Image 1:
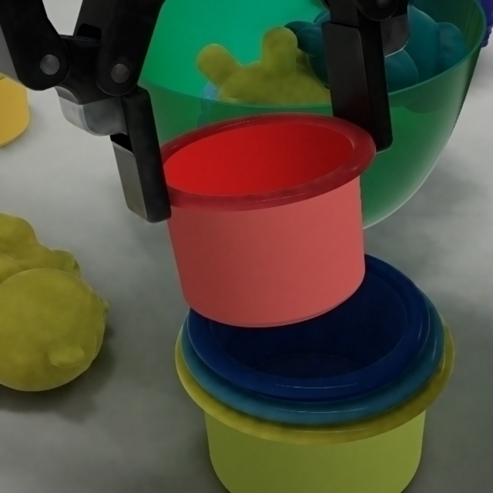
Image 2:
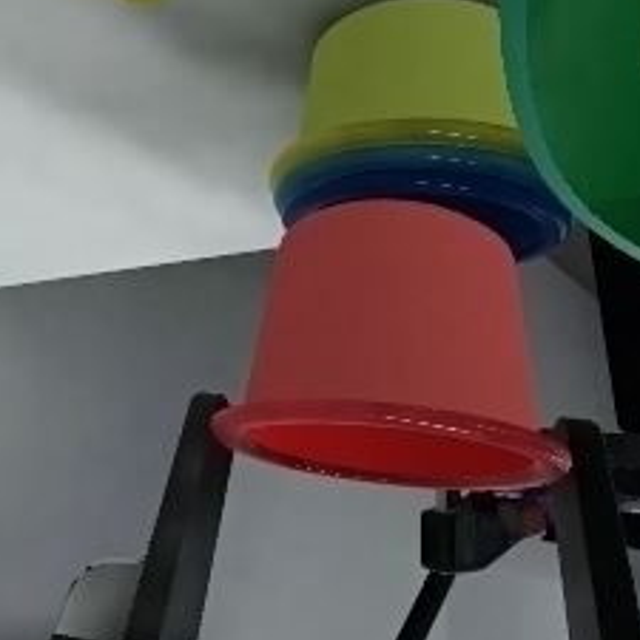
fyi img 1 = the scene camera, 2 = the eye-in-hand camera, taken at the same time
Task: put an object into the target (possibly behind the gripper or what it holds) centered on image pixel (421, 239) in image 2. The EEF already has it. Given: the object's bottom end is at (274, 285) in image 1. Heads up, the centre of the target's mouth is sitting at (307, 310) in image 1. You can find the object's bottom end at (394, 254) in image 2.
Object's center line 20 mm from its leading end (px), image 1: (266, 226)
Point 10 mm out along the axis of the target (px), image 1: (307, 284)
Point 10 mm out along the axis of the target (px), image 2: (421, 277)
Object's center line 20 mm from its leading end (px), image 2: (390, 337)
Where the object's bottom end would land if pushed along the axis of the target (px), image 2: (395, 227)
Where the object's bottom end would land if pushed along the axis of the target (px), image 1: (275, 302)
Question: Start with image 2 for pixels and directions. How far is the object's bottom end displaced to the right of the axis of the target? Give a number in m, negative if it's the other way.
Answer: -0.0066
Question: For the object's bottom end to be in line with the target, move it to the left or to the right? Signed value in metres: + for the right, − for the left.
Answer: 0.0066
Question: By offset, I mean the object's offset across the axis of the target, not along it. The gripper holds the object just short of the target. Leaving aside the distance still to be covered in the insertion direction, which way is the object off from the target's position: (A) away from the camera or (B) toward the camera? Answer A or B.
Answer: B
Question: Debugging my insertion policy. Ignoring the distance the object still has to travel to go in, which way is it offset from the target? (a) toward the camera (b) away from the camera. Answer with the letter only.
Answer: a
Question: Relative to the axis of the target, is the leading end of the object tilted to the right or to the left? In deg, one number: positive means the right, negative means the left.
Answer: 0.7
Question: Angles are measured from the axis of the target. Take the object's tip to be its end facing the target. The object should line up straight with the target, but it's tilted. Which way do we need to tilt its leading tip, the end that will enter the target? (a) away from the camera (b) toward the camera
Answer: b
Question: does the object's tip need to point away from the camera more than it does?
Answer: no
